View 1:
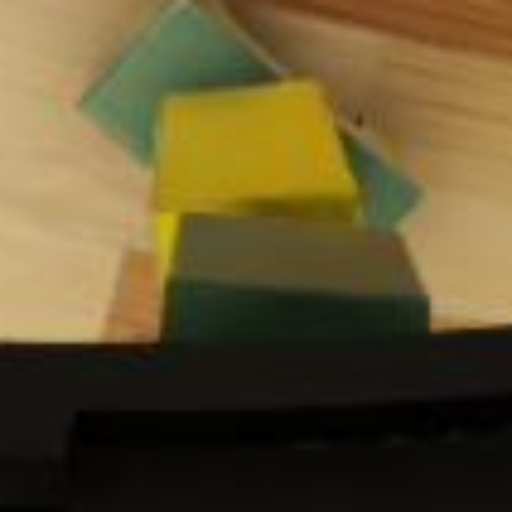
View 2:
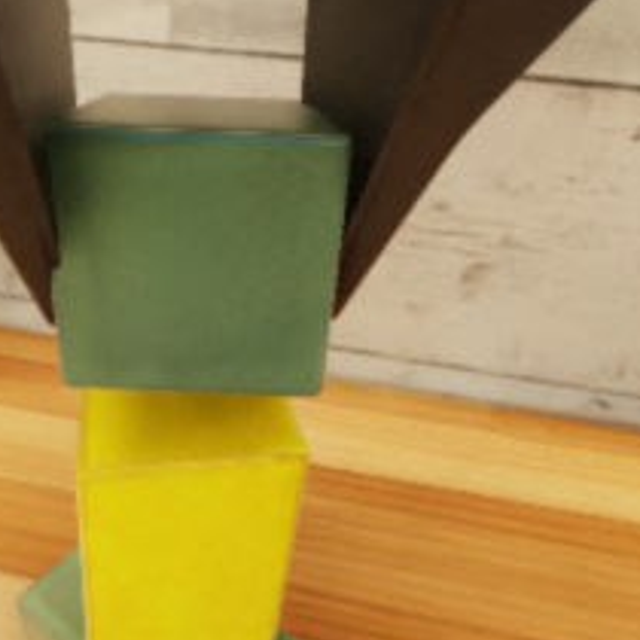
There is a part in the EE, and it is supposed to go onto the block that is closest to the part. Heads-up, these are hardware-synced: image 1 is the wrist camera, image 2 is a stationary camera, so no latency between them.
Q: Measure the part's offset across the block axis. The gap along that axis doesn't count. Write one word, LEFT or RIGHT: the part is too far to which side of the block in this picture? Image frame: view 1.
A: RIGHT
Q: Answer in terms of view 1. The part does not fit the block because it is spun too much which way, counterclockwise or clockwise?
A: clockwise
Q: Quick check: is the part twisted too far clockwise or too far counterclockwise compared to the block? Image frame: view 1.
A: clockwise
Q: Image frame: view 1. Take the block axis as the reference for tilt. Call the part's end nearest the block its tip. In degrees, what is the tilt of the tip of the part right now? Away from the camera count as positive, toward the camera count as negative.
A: +5°
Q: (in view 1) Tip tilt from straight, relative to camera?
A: 5° away from the camera.
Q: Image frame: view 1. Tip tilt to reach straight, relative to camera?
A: 5° toward the camera.
